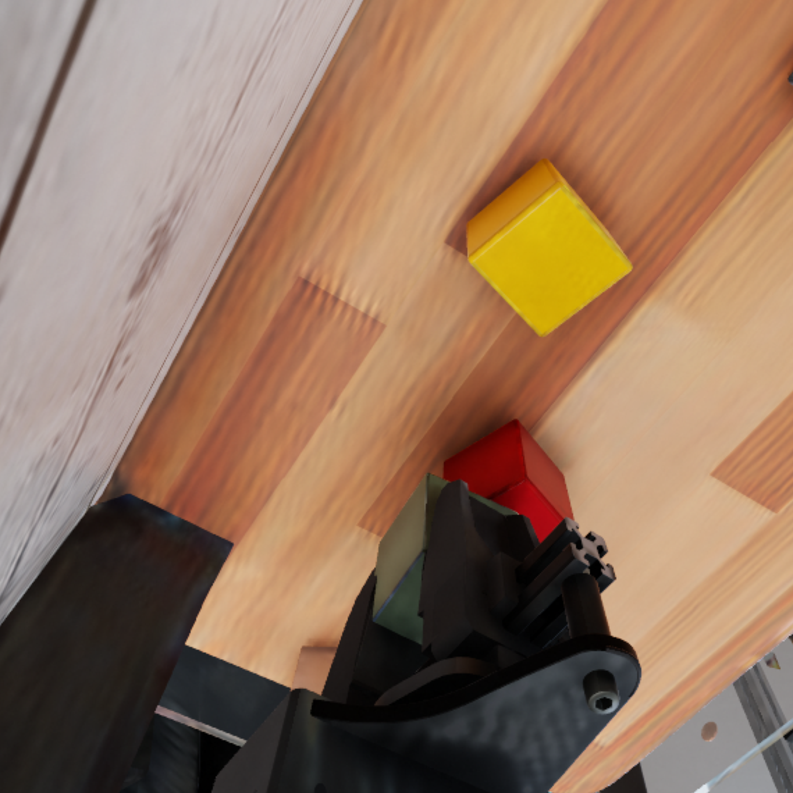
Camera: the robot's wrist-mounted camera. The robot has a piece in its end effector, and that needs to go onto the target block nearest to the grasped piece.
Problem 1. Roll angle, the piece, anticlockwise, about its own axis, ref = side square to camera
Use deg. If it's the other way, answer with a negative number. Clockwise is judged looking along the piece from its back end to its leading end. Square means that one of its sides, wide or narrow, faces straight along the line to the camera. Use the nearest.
-29.2

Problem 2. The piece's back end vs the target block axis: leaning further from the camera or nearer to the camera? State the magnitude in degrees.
nearer, 1.1°

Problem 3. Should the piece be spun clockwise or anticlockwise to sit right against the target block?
clockwise

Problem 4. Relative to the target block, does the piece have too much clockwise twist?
No.

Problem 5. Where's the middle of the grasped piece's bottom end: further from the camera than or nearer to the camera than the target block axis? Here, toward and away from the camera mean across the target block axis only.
nearer

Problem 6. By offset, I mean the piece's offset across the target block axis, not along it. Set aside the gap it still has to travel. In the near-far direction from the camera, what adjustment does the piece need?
Move it farther from the camera.
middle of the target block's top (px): (510, 534)
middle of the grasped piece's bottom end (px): (448, 527)
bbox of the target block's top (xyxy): [439, 476, 581, 586]
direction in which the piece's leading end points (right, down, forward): [-0.02, -0.38, 0.93]
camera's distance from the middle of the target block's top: 19.7 cm
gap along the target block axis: 3.9 mm
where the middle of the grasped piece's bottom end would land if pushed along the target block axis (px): (448, 517)
